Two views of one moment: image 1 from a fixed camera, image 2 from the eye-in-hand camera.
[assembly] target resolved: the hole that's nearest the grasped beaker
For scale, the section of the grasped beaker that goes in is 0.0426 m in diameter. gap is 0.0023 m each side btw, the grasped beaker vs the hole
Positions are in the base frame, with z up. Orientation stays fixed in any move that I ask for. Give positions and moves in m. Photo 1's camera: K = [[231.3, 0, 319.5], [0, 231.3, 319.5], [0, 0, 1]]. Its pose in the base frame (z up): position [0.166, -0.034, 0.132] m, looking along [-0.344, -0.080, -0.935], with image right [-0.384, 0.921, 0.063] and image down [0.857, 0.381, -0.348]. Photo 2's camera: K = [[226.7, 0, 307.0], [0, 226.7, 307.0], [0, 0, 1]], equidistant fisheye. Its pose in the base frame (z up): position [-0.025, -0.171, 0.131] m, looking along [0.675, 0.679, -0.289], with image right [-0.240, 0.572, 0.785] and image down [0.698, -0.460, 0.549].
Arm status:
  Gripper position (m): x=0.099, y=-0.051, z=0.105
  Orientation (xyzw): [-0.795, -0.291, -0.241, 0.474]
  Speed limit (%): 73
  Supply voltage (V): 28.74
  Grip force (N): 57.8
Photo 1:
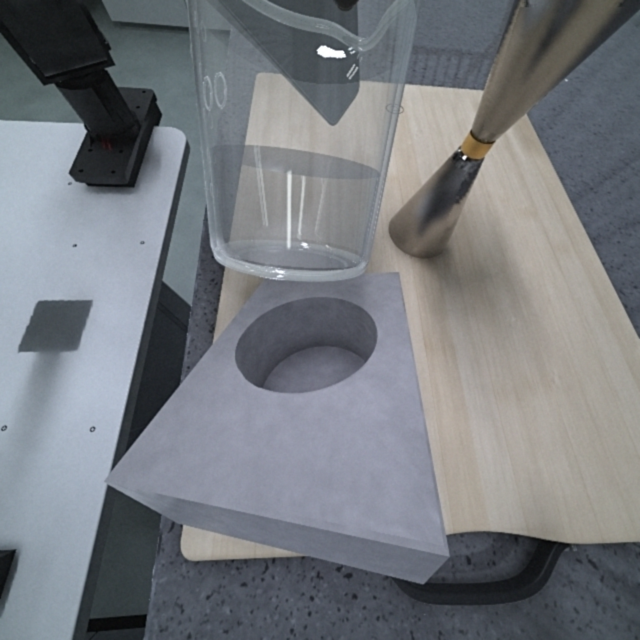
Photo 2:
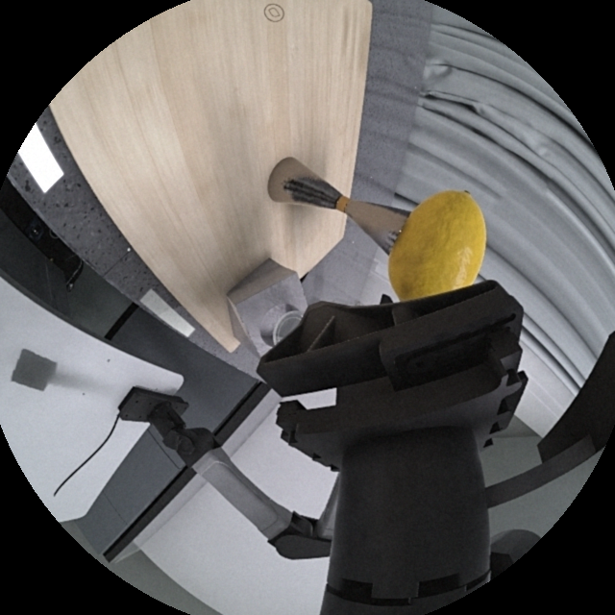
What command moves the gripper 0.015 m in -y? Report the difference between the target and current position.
x=0.000, y=-0.015, z=0.000
